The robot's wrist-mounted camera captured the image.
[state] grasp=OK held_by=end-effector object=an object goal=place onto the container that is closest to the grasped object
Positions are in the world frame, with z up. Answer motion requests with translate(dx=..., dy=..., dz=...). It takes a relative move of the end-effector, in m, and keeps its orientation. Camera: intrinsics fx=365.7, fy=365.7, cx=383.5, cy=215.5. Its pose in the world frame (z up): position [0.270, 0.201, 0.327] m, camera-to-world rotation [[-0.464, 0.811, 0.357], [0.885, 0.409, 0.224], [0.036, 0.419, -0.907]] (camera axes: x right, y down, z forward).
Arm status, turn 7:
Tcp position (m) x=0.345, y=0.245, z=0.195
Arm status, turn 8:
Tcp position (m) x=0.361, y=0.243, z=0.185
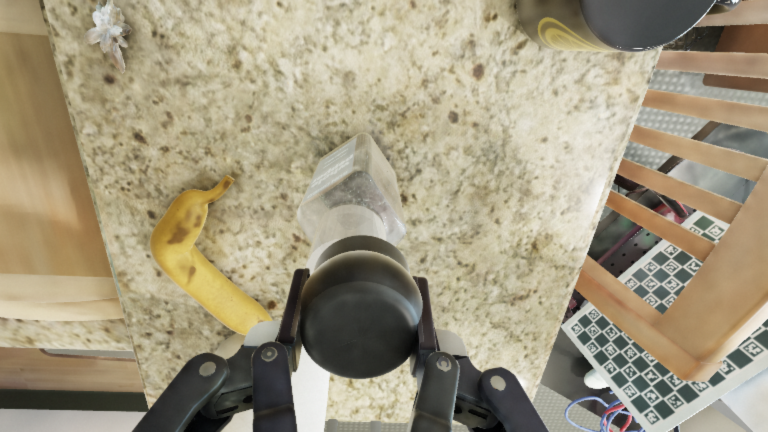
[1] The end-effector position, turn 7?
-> x=0.345, y=0.245, z=0.195
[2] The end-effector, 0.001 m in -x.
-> translate(dx=-0.001, dy=0.000, dz=0.000)
